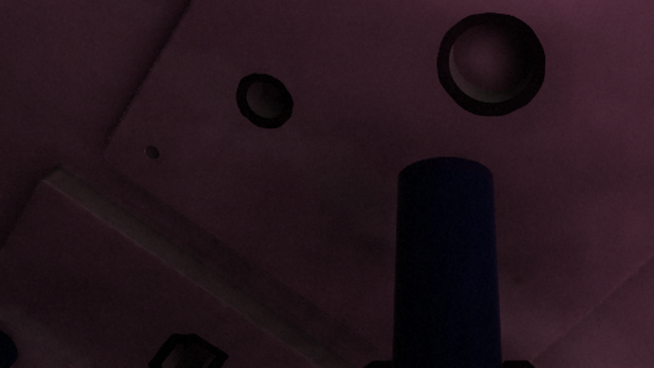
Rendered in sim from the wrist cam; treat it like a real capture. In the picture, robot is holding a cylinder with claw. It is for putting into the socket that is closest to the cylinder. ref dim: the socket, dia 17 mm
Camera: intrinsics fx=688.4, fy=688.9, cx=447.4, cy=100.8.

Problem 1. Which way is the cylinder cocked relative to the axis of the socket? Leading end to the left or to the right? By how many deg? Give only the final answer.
15° left
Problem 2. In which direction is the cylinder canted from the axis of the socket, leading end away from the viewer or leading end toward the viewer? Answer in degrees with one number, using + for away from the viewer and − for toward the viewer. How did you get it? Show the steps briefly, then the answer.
If it were straight, the cylinder would be seen about 30° from end-on
It's seen about 66° from end-on
Its back end leans 66 - 30 = 36° away from the viewer, so its leading end points toward the viewer
Answer: -36
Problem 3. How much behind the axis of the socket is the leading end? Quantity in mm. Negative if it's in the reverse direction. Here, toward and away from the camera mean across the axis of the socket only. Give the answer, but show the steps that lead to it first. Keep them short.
Leading end at x=445, y=176, socket at x=490, y=65
Gap along the axis ≈ 29.4 mm
Pushed straight in, it lands at x=466, y=107
Its miss has a component of 47.4 px away from the viewer
Scale that way ≈ 4.56 px/mm
Offset = 47.4 / 4.56 = 10.4 mm
Answer: 10.4
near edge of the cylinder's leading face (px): x=459, y=155
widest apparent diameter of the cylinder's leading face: 96 px
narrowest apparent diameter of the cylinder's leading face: 40 px
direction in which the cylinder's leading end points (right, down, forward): [-0.01, -0.86, 0.51]
